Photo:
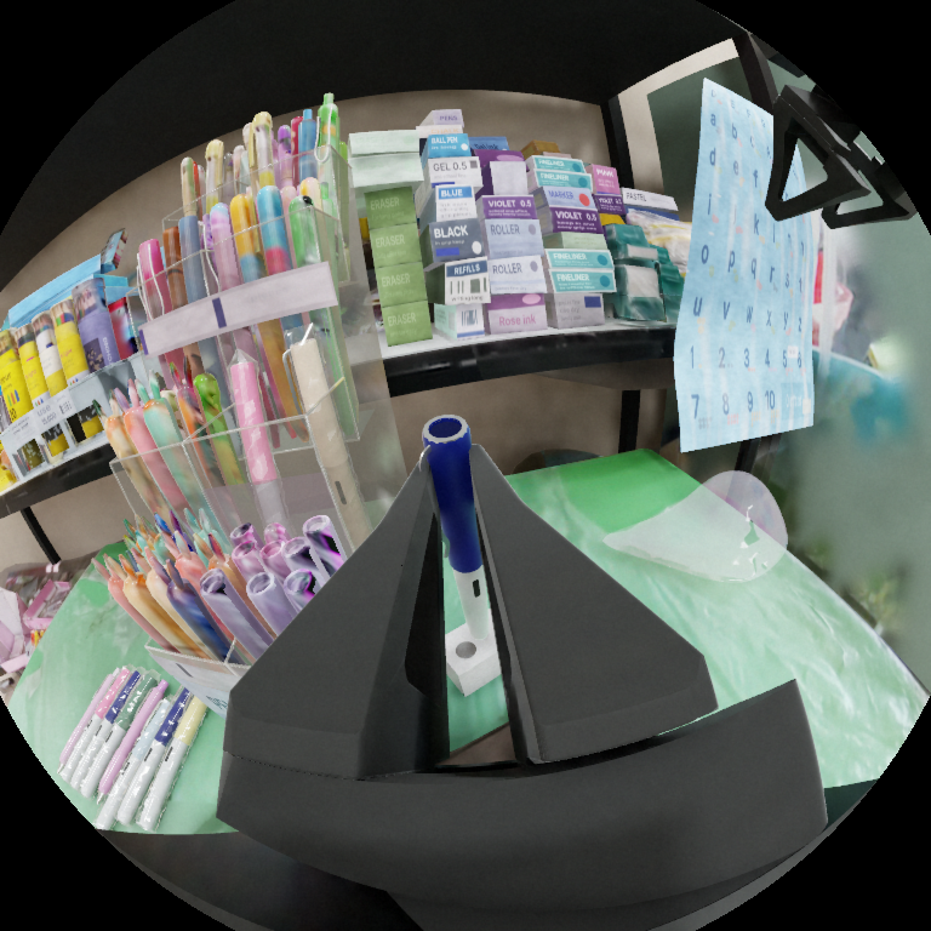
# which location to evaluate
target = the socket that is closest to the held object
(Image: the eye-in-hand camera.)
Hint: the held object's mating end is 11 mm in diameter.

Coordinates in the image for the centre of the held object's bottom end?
(479, 633)
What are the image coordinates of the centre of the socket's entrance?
(465, 649)
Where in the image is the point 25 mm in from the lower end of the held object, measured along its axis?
(476, 616)
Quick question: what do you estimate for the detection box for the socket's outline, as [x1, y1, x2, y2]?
[455, 641, 476, 658]
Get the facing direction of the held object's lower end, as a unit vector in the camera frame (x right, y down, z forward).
[0.09, 0.73, 0.68]
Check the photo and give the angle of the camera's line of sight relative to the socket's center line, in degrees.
32°
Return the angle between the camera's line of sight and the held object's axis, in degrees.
20°
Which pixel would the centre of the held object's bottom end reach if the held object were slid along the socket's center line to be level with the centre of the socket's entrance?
(482, 648)
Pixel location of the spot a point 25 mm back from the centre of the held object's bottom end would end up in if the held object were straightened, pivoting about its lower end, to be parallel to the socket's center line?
(475, 606)
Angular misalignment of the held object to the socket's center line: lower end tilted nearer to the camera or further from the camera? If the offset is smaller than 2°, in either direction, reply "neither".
Further
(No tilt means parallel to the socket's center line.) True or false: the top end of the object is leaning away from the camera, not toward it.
False
